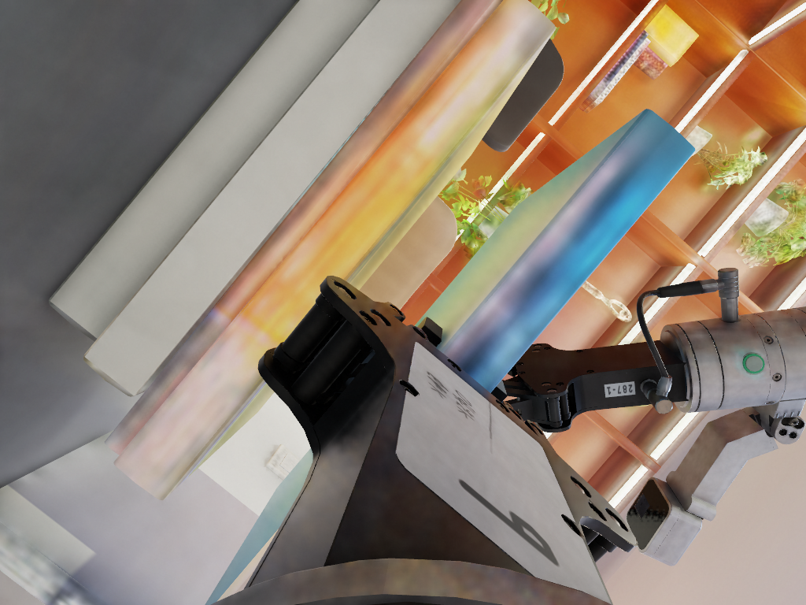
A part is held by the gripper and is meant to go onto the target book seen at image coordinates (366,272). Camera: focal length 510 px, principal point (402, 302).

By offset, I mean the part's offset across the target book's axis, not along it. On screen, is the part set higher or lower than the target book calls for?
lower
